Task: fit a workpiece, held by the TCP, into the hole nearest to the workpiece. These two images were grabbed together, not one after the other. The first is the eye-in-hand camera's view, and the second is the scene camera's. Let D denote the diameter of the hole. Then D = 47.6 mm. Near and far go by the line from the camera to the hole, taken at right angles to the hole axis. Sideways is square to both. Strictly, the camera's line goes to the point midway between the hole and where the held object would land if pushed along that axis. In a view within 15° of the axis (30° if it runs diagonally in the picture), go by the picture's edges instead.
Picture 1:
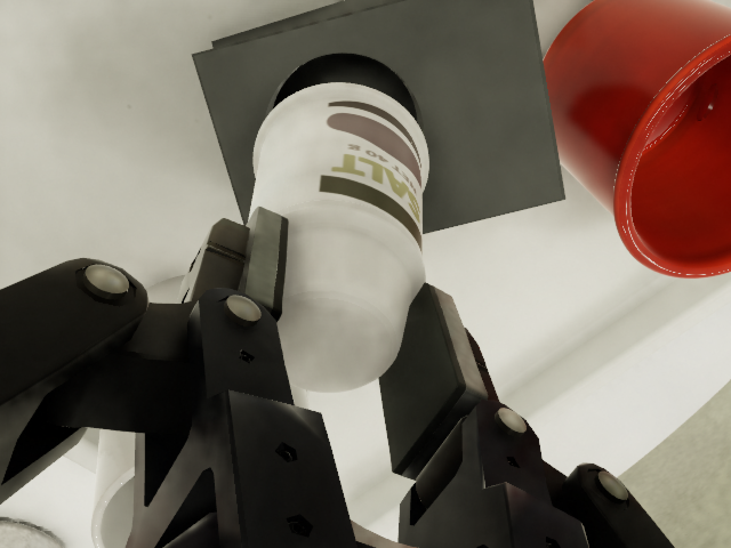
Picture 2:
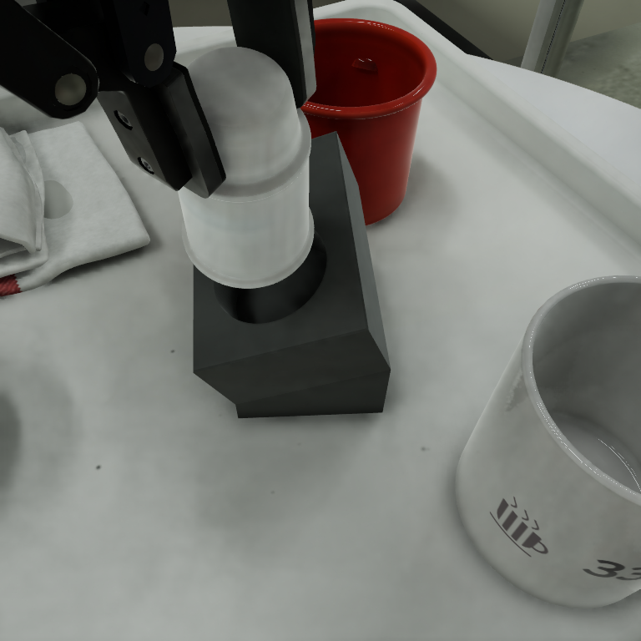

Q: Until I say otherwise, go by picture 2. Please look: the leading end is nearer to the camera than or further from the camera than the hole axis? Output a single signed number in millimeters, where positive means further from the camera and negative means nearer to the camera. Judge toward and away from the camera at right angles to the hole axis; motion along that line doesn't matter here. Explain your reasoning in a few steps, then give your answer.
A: Leading end at [248, 230], hole at [268, 268]
Gap along the axis ≈ 27.0 mm
Pushed straight in, it lands at [277, 269]
Its miss has a component of 5.5 px nearer to the camera
Scale that way ≈ 2.0 px/mm
Offset = 5.5 / 2.0 = 2.8 mm
So: -2.8
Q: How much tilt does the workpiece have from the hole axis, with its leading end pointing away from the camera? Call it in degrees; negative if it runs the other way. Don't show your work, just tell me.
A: 16
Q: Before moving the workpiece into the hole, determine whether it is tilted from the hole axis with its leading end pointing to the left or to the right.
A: left
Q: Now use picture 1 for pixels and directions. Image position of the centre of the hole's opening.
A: [343, 136]
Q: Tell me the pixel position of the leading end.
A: [341, 163]
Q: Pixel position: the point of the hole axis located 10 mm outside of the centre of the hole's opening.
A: [343, 141]
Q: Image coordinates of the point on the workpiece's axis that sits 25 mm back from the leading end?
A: [336, 217]
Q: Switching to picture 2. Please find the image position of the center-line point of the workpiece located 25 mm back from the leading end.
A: [244, 188]
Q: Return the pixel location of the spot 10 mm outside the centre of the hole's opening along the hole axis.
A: [258, 255]
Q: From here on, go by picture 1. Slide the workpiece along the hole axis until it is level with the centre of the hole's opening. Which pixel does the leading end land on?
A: [342, 149]
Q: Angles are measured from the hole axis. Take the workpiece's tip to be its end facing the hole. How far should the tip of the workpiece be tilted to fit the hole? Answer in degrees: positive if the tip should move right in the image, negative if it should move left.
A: -2°
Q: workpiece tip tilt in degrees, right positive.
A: 2
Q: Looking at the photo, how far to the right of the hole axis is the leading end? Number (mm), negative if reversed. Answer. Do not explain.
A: -0.5
